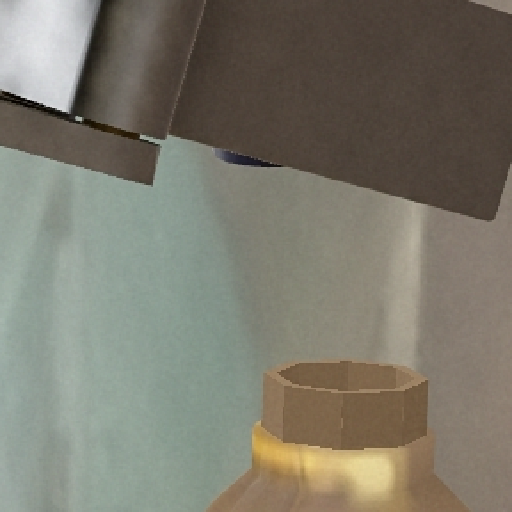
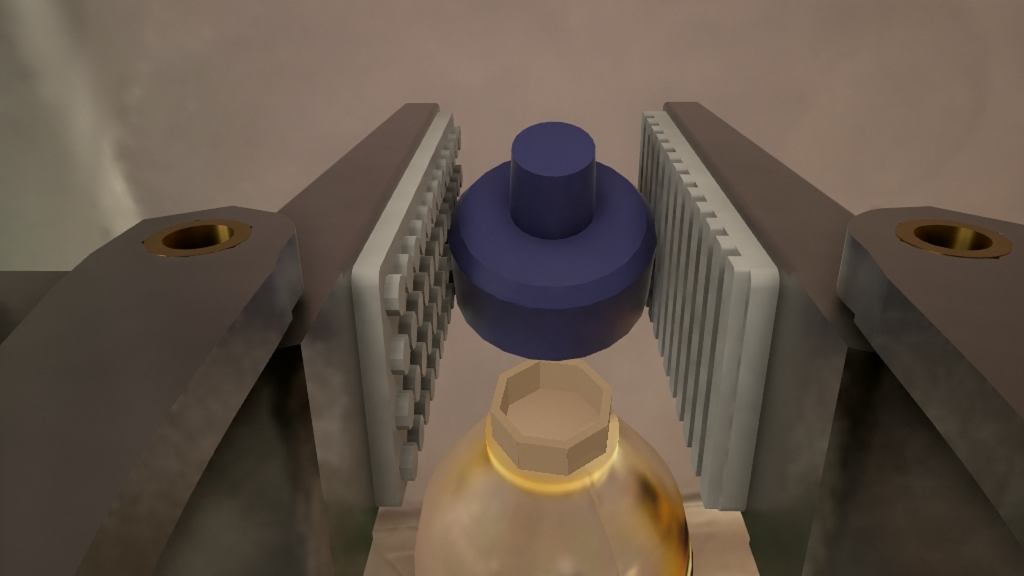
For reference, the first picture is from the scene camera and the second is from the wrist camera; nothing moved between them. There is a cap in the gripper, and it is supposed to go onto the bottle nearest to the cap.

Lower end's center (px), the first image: [317, 140]
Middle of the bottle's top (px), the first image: [346, 375]
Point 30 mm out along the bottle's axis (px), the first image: [356, 129]
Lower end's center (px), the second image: [551, 280]
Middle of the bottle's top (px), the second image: [552, 398]
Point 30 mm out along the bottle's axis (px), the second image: [551, 249]
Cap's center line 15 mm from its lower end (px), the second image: [552, 195]
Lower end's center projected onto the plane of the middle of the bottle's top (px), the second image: [551, 424]
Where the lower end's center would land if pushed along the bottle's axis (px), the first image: [308, 378]

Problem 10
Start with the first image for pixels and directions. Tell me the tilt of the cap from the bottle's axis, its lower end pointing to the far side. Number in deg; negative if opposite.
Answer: 6

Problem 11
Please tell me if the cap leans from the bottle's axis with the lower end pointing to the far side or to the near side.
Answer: Far side

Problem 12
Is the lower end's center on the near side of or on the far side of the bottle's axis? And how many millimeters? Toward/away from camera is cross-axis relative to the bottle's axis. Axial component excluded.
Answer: Near side, 2.4 mm

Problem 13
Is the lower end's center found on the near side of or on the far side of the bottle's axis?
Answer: Near side

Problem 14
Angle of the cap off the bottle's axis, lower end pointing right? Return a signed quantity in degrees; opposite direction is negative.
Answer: 8
